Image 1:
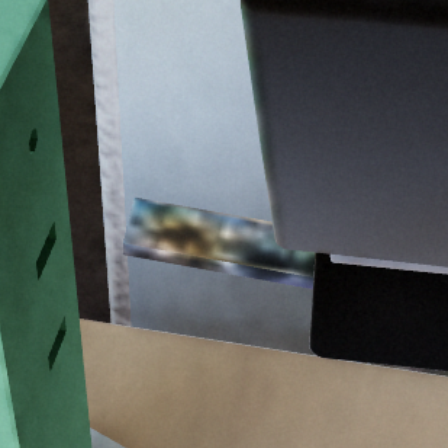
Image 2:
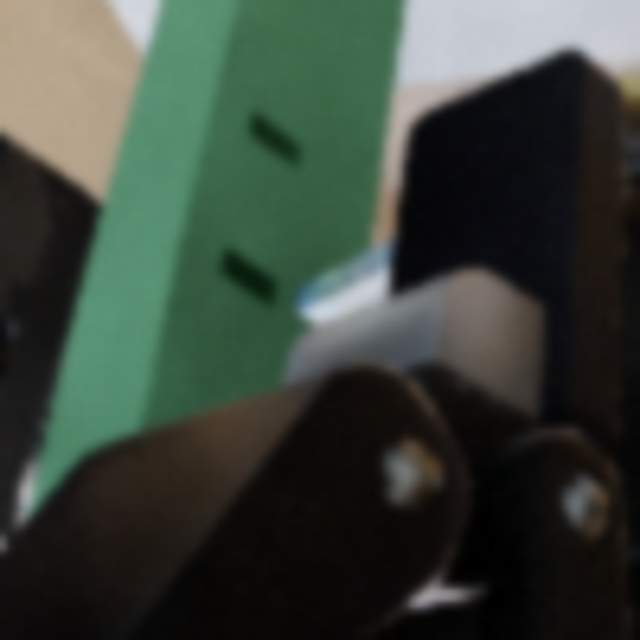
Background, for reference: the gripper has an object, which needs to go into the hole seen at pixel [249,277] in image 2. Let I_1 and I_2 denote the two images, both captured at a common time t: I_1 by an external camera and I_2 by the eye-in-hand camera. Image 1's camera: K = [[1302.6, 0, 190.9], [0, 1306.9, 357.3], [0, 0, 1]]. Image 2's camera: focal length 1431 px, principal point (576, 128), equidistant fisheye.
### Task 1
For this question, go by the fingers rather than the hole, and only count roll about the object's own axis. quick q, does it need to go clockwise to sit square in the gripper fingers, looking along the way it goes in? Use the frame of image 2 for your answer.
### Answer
yes
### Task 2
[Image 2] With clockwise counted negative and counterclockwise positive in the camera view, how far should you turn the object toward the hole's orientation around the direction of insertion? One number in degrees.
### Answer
-10°
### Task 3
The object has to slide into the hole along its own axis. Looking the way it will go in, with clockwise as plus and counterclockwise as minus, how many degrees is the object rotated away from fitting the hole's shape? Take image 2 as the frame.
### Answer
-10°
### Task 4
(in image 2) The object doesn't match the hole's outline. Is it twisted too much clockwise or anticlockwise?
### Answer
anticlockwise
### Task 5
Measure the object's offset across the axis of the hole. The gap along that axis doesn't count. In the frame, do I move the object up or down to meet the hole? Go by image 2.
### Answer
up
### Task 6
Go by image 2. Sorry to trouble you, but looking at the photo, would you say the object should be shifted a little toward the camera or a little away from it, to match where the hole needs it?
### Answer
away
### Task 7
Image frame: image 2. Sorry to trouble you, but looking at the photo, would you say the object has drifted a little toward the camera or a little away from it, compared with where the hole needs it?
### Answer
toward
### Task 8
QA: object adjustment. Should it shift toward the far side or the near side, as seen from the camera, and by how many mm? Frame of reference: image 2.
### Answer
Far side, 5 mm
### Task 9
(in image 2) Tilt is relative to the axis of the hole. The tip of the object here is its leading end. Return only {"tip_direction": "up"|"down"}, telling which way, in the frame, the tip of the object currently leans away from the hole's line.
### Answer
{"tip_direction": "down"}
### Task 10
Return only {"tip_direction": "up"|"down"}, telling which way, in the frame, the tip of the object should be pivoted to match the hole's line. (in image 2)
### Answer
{"tip_direction": "up"}
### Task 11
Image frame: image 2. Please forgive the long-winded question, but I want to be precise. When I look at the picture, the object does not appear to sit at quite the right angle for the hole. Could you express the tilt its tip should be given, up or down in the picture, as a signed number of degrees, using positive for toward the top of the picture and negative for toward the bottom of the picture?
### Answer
+6°
